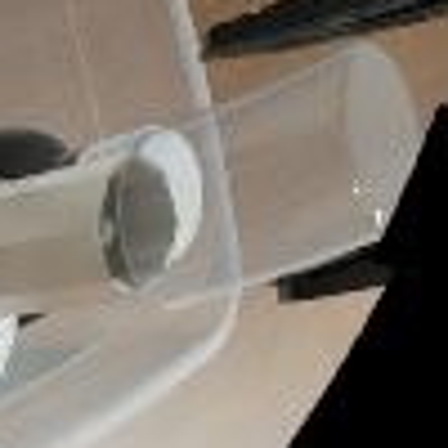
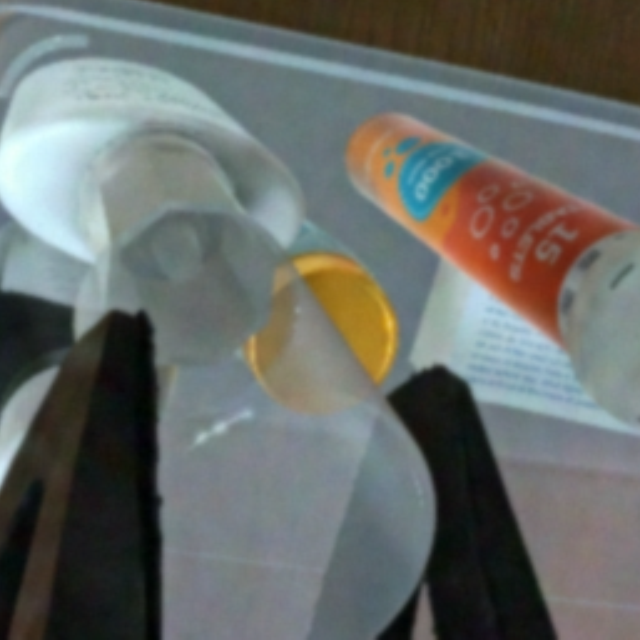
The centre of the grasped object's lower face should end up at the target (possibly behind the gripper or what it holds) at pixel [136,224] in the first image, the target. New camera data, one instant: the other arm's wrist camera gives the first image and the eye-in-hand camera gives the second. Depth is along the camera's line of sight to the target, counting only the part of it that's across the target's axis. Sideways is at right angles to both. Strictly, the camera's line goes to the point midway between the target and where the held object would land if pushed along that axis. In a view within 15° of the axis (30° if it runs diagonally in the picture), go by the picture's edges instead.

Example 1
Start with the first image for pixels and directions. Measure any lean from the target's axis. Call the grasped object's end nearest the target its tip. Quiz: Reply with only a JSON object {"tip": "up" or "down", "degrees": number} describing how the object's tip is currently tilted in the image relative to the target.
{"tip": "down", "degrees": 5}
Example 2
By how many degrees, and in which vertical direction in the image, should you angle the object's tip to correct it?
5° up
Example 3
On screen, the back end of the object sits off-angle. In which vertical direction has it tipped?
Up
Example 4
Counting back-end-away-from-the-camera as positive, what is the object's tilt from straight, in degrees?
3 degrees
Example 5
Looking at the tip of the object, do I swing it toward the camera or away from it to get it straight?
Away
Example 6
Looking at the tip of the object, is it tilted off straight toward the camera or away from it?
Toward
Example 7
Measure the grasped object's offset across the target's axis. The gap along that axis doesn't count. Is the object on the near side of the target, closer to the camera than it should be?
No
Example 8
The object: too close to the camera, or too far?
Too far
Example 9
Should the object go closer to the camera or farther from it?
Closer
